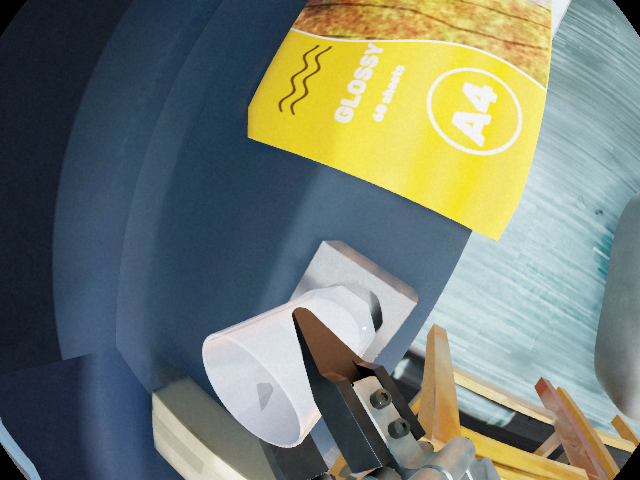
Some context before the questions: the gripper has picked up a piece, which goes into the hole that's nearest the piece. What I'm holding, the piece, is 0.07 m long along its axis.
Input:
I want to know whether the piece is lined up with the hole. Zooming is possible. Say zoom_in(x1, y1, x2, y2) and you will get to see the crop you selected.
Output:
zoom_in(220, 210, 450, 440)
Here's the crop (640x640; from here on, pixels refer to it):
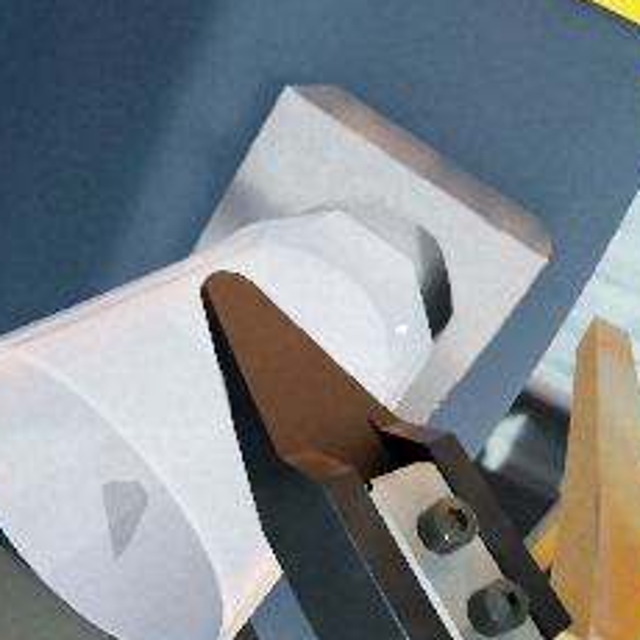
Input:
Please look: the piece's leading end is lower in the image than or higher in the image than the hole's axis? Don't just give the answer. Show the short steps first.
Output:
Leading end at [335, 306], hole at [357, 291]
Gap along the axis ≈ 30.1 mm
Pushed straight in, it lands at [377, 268]
Its miss has a component of 24.6 px up in the image
Scale that way ≈ 4.07 px/mm
Offset = 24.6 / 4.07 = 6.0 mm
Answer: Higher
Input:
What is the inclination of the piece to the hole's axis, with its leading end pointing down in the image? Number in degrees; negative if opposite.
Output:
-10
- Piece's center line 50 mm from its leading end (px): [168, 445]
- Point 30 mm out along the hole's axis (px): [311, 331]
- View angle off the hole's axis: 24 deg
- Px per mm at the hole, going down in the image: 4.0
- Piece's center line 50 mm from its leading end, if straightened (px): [210, 408]
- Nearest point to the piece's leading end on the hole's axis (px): [311, 331]
